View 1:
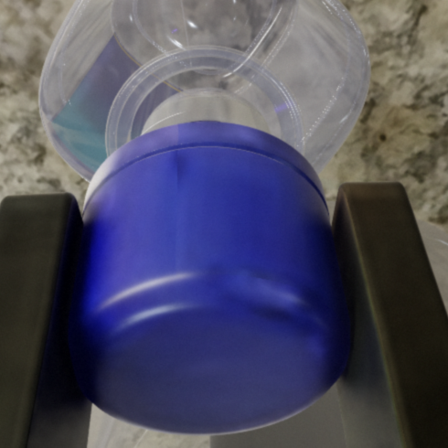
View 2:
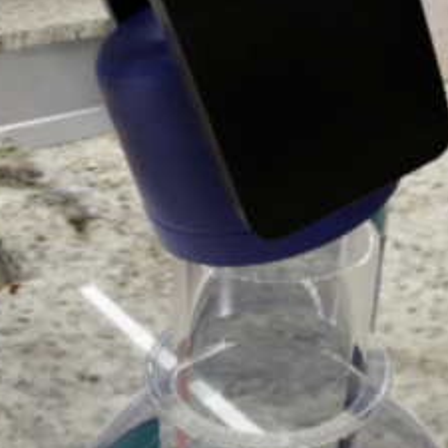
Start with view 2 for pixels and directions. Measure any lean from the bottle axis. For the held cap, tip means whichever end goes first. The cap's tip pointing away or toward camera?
away

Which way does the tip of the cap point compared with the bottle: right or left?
Right
